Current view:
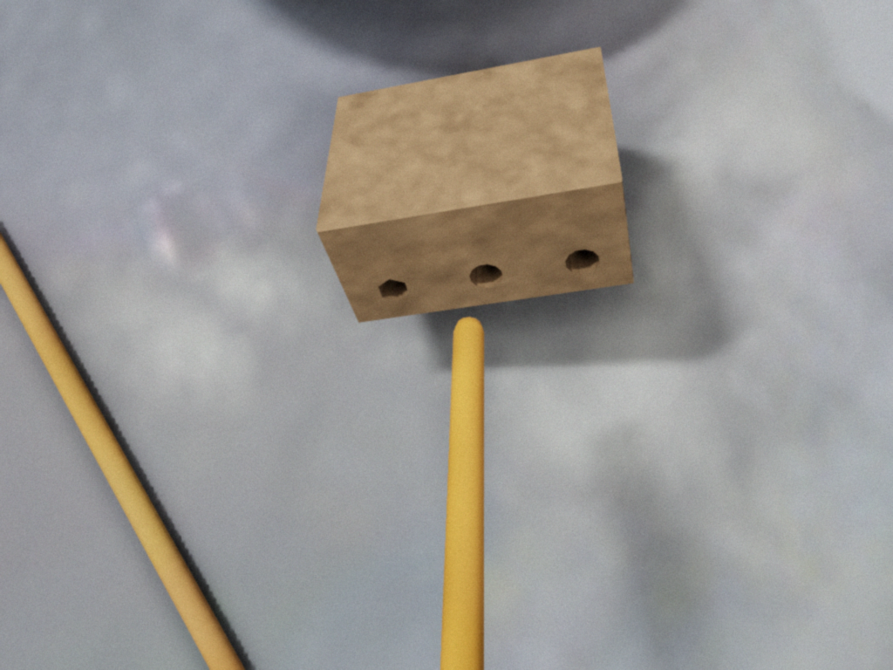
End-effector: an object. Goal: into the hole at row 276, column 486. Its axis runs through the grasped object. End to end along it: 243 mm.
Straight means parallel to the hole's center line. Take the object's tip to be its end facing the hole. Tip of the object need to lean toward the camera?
No
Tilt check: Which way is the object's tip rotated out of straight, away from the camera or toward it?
The tip is rotated 2° toward the camera.
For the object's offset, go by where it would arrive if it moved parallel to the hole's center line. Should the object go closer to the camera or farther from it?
Farther
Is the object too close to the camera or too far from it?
Too close
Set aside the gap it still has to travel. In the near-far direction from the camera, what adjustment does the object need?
Move it farther from the camera.
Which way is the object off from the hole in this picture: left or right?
left
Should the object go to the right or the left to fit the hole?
It should go to the right.
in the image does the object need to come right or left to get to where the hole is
right
